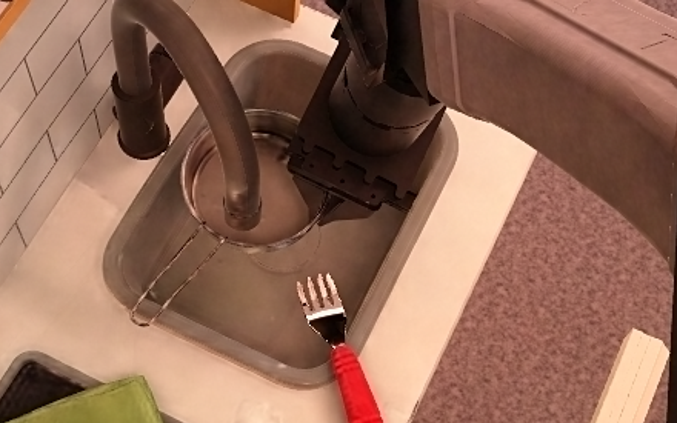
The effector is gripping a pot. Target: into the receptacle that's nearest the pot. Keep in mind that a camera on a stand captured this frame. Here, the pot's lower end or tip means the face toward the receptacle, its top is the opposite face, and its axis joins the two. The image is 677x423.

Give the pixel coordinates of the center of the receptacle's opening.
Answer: (287, 196)
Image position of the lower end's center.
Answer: (257, 192)
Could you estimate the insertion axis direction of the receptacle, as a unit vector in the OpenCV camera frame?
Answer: [-0.04, 0.41, 0.91]
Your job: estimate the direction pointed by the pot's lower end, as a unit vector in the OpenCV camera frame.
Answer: [-0.04, 0.32, 0.95]
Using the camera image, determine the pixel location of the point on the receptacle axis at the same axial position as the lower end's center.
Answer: (287, 193)
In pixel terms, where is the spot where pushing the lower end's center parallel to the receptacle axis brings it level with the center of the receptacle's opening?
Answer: (257, 195)
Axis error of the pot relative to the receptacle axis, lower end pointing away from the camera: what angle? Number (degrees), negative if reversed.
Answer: 5.2
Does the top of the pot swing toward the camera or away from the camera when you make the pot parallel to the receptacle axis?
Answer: Away
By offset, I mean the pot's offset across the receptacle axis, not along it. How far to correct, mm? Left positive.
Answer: -20.4 mm
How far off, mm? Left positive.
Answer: 20.4 mm
